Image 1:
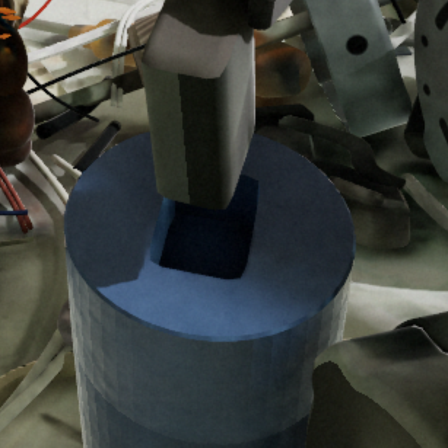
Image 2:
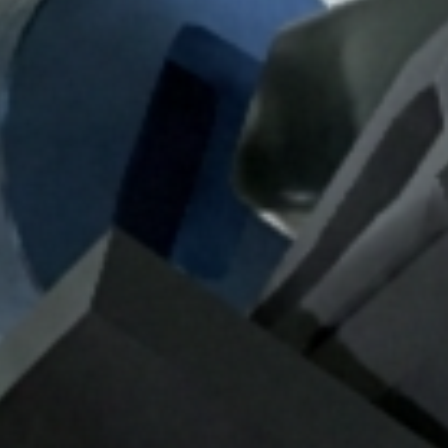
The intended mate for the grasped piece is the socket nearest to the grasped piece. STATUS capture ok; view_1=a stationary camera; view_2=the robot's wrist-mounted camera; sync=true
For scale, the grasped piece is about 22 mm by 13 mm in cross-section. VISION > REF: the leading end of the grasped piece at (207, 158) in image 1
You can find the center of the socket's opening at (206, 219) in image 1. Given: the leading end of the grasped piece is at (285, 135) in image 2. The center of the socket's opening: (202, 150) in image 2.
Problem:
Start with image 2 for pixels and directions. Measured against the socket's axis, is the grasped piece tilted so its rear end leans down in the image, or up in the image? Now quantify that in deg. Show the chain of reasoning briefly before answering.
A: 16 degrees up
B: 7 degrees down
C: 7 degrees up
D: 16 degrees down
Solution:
Leading end at (285, 135)
10 mm back along its center line: (348, 113)
If it were straight, that would be at (342, 126)
The difference has a component of 12.1 px up in the image
At about 9.6 px/mm, that's 12.1 / 9.6 = 1.3 mm
Its rear end leans asin(1.3 / 10) = 7° that way, so its leading end points down in the image
=> C

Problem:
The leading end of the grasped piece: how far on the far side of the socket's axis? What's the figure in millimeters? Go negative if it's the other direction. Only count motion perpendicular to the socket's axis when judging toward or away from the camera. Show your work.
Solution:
Image 2: leading end at (285, 135), socket at (202, 150)
Image 1: leading end at (207, 158), socket at (206, 219)
Let g be the gap along the axis, d the offset away from image 2's camera, and s the offset downward in image 2
s ≈ -0.3 mm
In image 2 it looks 9.3 mm out along the axis: 0.58 g + 0.82 d = 9.3
In image 1 it looks 10.6 mm out along the axis: 0.68 g - 0.3 d + 0.67 s = 10.6
Solving: g = 15.9 mm, d = 0.1 mm
=> 0.1

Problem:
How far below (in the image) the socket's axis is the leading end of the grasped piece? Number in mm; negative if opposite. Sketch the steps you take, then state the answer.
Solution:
Leading end at (285, 135), socket at (202, 150)
Gap along the axis ≈ 15.9 mm
Pushed straight in, it lands at (203, 147)
Its miss has a component of 2.6 px up in the image
Scale that way ≈ 8.88 px/mm
Offset = 2.6 / 8.88 = 0.3 mm
=> -0.3

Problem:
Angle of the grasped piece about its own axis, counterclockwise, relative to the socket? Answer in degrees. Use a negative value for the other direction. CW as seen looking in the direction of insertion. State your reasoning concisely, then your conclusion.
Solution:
Across its leading end, its midline runs from (244, 102) to (326, 166)
Matched to the socket, that would run from (242, 108) to (327, 160)
So it's rolled about 6° clockwise
=> -6

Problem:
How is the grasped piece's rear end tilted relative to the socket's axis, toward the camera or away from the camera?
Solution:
away

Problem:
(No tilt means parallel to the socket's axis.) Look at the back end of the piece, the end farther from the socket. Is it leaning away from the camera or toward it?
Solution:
Away

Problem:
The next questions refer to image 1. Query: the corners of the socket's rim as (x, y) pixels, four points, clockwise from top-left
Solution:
(173, 163), (262, 177), (243, 283), (145, 263)

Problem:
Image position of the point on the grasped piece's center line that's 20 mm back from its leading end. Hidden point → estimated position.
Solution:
(202, 86)

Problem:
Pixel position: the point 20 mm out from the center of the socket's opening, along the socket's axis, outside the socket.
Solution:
(208, 140)

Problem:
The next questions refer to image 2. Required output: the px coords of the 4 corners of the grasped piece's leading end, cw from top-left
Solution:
(271, 21), (350, 84), (301, 253), (215, 189)

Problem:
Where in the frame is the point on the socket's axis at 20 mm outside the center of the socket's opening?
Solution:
(307, 134)

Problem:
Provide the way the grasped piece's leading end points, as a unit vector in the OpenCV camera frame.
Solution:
[-0.67, 0.35, 0.65]

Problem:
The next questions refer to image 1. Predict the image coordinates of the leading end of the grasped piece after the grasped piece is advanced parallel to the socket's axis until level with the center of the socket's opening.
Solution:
(205, 220)

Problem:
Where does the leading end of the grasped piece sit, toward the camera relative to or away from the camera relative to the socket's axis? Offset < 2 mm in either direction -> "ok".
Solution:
ok

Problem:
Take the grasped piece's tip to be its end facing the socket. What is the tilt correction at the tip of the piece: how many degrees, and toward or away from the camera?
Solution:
9° toward the camera

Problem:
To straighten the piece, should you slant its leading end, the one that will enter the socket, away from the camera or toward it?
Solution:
toward
